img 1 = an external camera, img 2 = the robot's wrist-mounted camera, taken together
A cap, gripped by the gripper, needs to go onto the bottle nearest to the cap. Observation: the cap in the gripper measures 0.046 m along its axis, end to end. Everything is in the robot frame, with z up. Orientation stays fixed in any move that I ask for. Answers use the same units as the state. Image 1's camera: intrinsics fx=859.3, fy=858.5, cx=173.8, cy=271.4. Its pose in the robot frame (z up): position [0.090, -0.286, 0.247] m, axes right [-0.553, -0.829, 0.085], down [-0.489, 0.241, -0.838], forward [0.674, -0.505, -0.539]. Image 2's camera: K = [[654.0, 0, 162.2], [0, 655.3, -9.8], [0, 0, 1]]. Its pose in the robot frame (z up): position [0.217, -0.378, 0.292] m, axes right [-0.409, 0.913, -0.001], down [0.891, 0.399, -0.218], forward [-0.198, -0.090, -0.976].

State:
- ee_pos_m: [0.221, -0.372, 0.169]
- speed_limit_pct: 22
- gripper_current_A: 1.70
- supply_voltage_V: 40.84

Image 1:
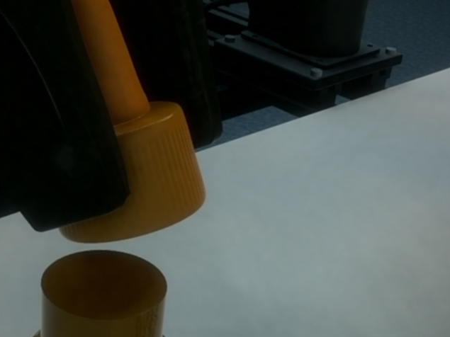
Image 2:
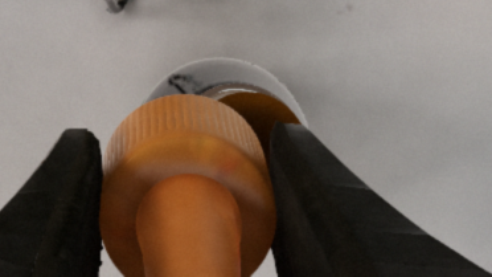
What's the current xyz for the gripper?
[0.221, -0.372, 0.169]

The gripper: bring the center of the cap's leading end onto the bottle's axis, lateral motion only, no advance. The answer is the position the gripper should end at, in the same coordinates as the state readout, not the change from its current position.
[0.212, -0.361, 0.169]

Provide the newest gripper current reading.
1.70 A
